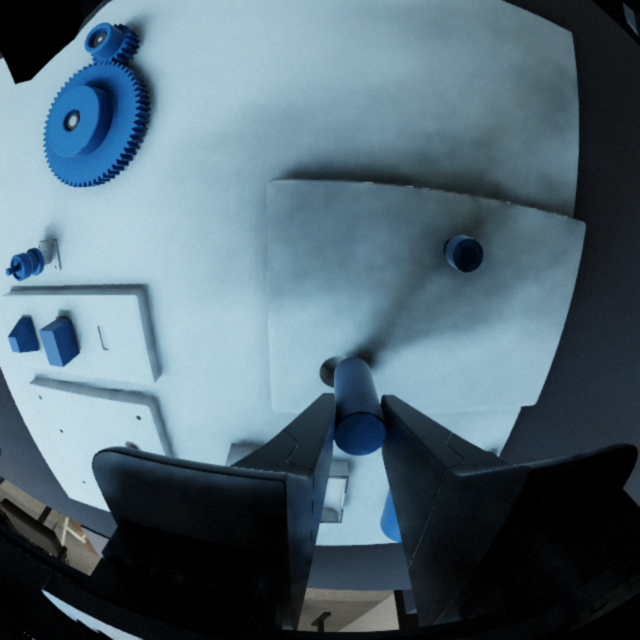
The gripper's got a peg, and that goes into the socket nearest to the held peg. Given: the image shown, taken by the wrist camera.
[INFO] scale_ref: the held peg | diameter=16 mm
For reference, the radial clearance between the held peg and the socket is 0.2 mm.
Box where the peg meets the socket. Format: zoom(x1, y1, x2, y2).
zoom(270, 330, 440, 500)
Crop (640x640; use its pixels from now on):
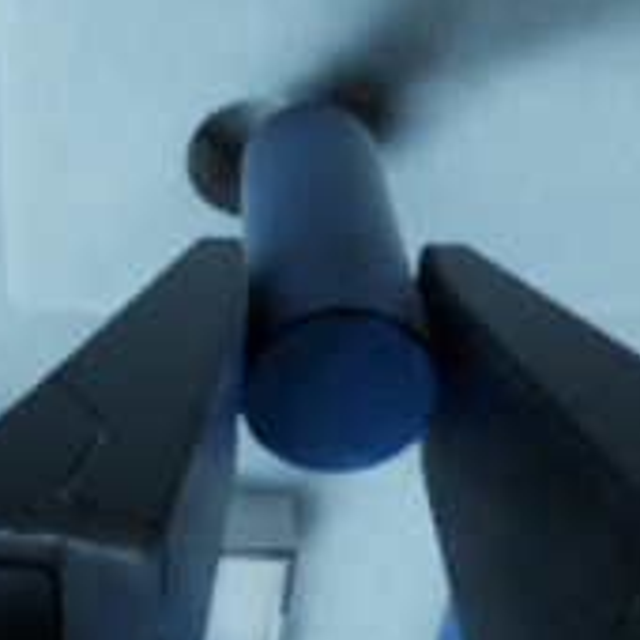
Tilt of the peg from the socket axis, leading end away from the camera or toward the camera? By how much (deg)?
10 degrees away
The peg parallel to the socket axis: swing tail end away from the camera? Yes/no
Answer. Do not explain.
yes
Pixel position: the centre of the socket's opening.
[257, 160]
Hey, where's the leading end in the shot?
[310, 165]
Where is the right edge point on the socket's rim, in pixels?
[328, 151]
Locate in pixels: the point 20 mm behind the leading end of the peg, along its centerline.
[320, 240]
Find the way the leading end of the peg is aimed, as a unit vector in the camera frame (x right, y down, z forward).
[0.04, -0.22, 0.98]
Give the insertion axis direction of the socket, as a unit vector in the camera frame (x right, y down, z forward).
[0.00, -0.39, 0.92]
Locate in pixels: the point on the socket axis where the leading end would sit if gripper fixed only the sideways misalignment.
[259, 177]
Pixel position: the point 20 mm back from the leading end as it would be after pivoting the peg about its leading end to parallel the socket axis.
[327, 269]
